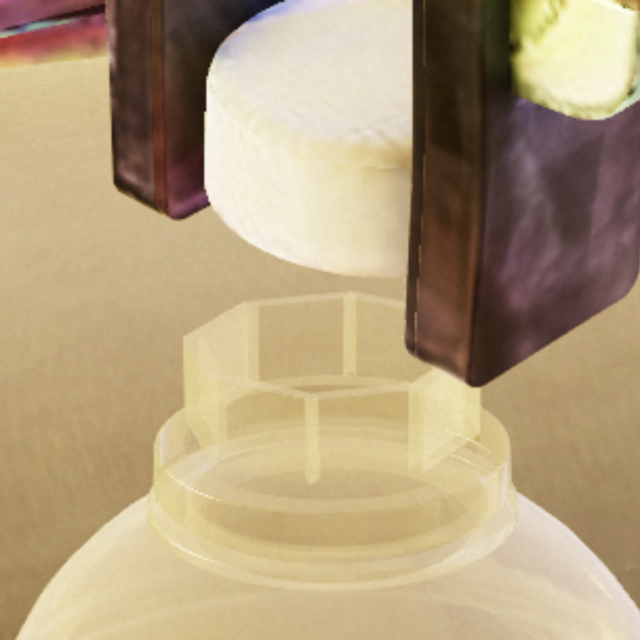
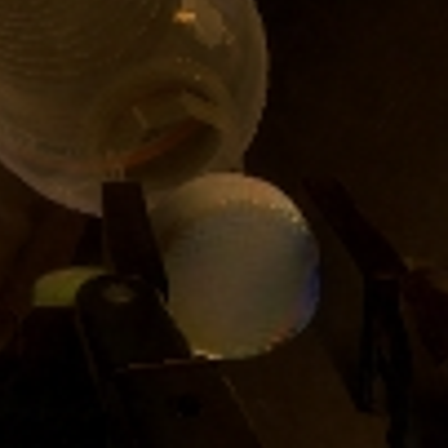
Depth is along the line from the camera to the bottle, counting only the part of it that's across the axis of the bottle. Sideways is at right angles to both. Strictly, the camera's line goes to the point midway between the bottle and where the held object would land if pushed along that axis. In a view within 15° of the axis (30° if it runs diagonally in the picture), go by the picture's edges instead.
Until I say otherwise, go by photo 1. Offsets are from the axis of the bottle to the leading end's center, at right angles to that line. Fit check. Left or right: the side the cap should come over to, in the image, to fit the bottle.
Left
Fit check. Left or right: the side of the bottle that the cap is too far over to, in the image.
Right
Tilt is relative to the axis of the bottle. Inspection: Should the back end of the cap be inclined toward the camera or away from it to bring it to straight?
The back end should be inclined 13° away from the camera.
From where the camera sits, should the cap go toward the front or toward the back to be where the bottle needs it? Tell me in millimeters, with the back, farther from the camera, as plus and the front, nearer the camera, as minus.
-11.4 mm
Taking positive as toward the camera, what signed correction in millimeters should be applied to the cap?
+11.4 mm
